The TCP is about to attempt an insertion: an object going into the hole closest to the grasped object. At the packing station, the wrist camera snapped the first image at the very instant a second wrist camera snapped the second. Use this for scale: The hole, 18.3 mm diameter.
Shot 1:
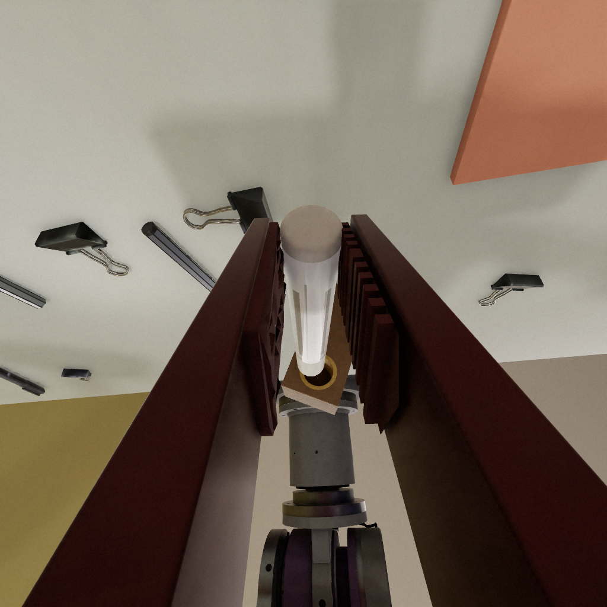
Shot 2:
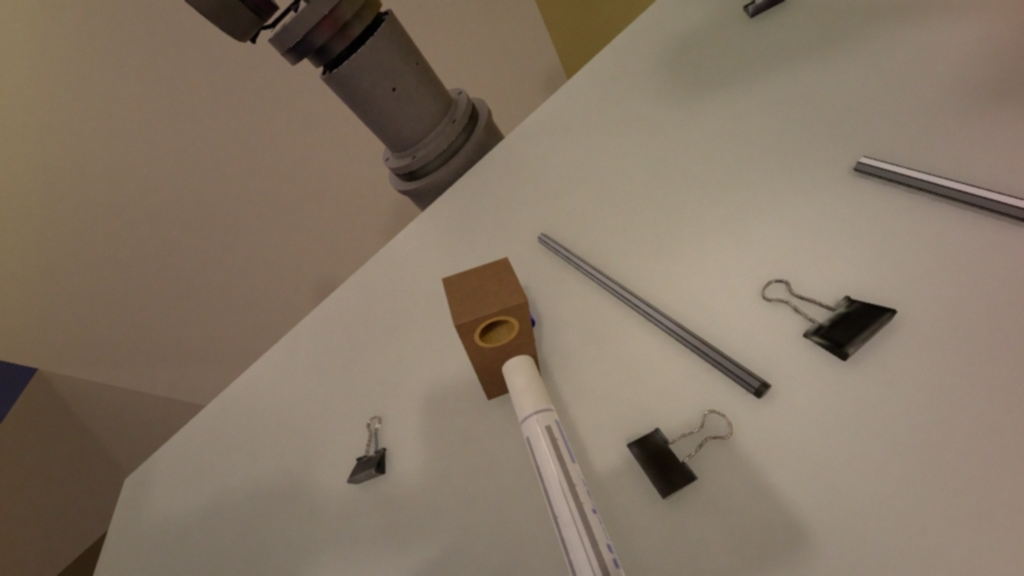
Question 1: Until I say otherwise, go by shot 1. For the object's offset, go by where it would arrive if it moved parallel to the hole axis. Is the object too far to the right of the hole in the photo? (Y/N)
N

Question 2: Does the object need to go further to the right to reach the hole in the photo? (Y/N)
Y

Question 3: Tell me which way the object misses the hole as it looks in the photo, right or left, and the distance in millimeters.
Left, 4.4 millimeters

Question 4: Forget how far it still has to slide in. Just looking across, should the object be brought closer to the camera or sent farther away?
farther away
